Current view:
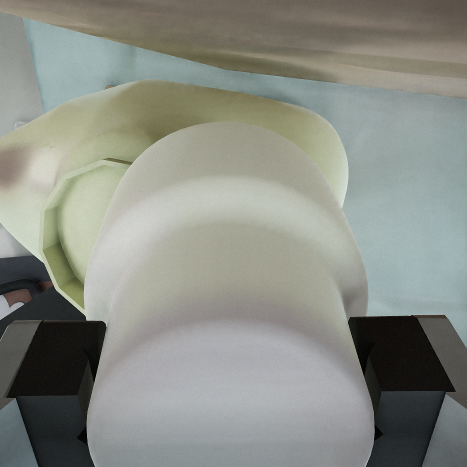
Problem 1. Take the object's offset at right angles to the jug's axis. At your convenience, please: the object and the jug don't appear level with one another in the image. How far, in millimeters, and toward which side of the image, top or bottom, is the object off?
Toward the top, 9 mm
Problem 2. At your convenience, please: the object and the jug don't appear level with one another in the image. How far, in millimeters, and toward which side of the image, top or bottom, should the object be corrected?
Toward the bottom, 9 mm
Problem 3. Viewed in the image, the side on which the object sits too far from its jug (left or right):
Right
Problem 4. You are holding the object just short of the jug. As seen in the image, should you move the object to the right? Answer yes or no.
No
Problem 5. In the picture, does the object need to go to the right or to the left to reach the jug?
It needs to go to the left.
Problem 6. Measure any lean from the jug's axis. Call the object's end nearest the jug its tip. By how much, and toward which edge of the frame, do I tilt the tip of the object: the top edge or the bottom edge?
10° toward the bottom edge
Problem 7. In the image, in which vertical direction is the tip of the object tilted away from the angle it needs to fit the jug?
Up
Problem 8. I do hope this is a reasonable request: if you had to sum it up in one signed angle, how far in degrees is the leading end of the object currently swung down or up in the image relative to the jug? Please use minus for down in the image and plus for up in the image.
+10°
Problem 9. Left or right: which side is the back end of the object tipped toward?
Right
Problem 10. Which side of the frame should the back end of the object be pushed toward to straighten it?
Left
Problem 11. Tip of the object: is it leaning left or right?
Left.
